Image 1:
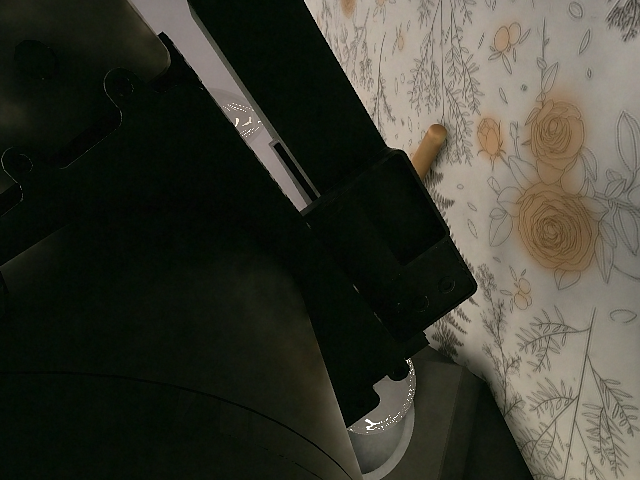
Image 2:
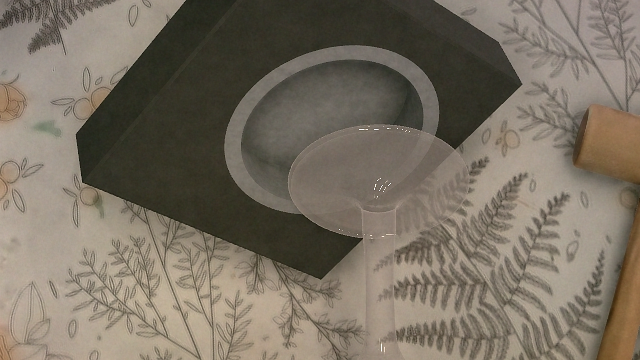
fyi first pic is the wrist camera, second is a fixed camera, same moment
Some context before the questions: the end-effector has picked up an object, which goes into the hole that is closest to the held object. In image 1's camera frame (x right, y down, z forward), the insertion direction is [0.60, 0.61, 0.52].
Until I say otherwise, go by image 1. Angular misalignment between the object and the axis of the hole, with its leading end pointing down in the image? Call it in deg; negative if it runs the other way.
-1

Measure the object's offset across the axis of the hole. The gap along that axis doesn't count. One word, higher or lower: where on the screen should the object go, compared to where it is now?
lower

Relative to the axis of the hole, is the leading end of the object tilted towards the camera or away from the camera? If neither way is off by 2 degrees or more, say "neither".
away

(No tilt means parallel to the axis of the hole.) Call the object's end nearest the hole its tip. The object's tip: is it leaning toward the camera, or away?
away

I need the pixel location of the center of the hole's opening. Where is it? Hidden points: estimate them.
[360, 417]

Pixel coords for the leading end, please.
[367, 380]

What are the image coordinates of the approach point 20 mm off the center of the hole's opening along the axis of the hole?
[343, 406]

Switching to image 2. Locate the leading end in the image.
[378, 181]

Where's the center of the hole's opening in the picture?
[333, 134]

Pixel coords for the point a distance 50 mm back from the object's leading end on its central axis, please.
[379, 295]

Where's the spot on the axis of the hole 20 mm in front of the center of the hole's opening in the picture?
[346, 171]

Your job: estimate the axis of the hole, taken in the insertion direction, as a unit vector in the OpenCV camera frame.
[-0.23, -0.67, 0.70]

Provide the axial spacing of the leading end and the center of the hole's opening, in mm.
10.3 mm

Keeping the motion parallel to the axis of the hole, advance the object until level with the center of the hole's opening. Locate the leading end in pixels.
[371, 163]

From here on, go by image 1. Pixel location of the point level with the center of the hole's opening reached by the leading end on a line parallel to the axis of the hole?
[375, 386]
